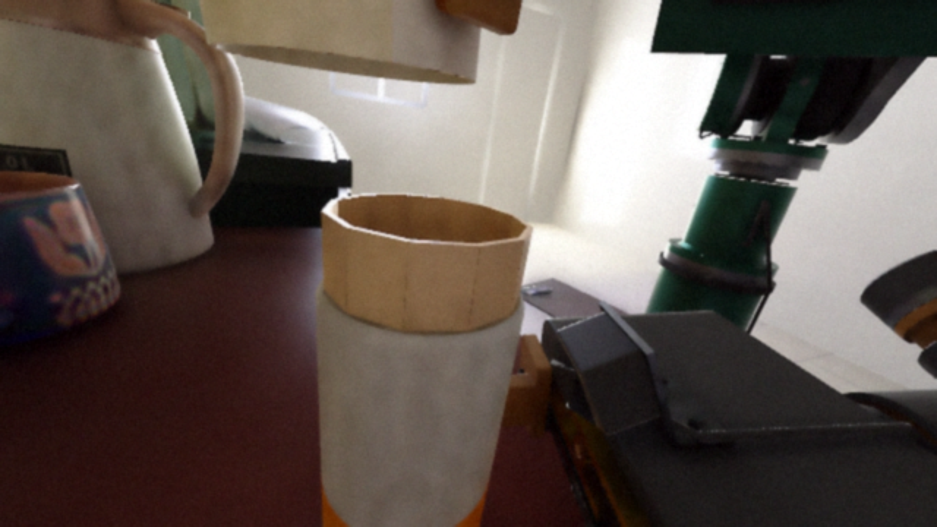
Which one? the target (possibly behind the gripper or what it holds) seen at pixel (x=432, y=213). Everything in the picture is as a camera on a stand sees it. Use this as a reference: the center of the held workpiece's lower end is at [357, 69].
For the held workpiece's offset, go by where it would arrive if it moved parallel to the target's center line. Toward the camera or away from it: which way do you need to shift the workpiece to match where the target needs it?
Toward
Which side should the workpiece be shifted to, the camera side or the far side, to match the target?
The camera side, 7.5 mm.
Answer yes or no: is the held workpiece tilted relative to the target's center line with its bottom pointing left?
no
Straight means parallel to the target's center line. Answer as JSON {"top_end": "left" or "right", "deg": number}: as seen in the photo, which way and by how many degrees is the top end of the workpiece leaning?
{"top_end": "left", "deg": 2}
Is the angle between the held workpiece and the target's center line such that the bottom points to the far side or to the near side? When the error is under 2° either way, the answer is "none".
far side
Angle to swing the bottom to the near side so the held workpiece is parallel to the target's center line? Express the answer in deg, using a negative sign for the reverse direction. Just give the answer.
4
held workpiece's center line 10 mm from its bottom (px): [355, 12]
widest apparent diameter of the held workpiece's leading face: 269 px
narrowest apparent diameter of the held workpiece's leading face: 18 px
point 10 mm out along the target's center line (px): [436, 169]
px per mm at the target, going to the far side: 1.0
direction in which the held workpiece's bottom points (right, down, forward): [-0.10, 0.90, 0.42]
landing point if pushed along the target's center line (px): [356, 200]
